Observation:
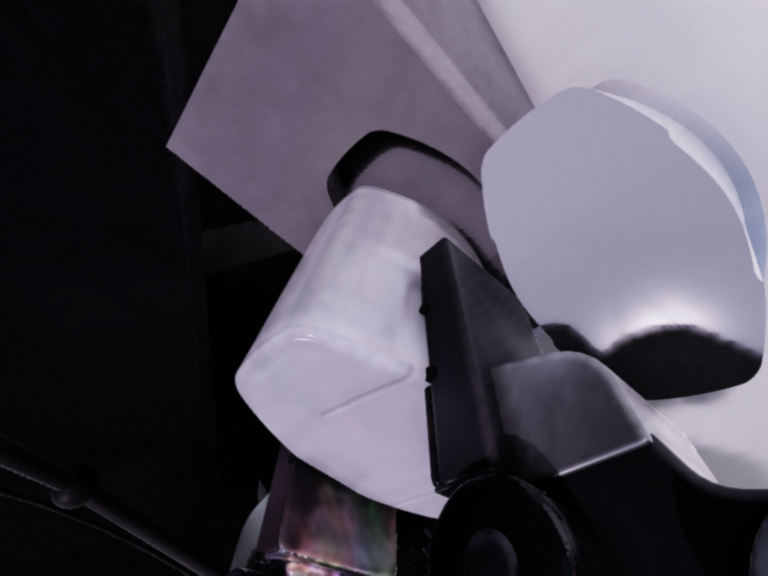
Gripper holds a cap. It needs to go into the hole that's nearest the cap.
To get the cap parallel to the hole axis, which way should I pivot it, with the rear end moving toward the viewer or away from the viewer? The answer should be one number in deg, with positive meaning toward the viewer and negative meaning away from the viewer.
-4
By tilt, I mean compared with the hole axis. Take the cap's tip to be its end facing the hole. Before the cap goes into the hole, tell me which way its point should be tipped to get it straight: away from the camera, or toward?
Toward
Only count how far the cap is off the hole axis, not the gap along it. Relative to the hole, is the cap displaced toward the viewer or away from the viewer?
Away from the viewer
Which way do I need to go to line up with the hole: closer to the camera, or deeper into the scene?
Closer to the camera.
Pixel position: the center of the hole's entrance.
(420, 227)
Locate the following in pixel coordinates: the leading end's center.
(410, 271)
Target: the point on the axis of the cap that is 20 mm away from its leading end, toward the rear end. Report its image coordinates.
(402, 326)
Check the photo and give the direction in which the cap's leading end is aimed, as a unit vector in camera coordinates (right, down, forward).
[0.14, -0.58, 0.80]
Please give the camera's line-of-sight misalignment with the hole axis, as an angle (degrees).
30
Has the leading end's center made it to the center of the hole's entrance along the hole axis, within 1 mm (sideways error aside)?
No
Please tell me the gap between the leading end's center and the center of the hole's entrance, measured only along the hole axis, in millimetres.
13.1
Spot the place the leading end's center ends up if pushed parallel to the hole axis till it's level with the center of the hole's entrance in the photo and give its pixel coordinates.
(415, 241)
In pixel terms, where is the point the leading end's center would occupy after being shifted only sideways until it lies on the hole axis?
(416, 255)
